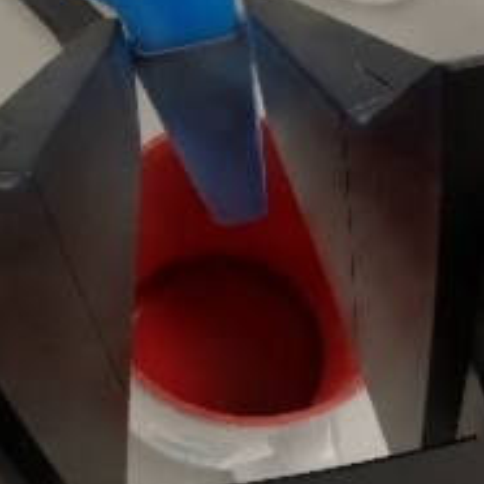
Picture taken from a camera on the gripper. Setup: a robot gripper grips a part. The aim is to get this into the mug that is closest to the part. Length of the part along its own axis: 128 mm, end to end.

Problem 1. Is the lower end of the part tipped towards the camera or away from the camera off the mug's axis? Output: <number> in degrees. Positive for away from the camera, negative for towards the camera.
+7

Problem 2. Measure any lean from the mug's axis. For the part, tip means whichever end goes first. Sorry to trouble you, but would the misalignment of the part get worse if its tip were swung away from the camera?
Yes

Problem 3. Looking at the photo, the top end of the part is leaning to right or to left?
left

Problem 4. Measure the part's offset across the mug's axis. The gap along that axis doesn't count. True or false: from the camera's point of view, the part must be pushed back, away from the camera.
False

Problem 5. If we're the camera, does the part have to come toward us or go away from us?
toward us

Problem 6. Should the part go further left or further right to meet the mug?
right

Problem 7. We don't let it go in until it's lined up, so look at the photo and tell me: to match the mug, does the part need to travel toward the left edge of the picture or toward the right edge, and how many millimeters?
Toward the right edge, 5.8 mm
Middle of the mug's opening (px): (253, 257)
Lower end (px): (241, 213)
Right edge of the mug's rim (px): (406, 302)
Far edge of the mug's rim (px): (291, 127)
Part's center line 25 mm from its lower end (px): (227, 167)
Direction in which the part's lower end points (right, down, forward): [0.19, 0.50, 0.85]
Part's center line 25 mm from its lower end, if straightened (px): (255, 162)
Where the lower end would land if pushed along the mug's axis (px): (240, 215)
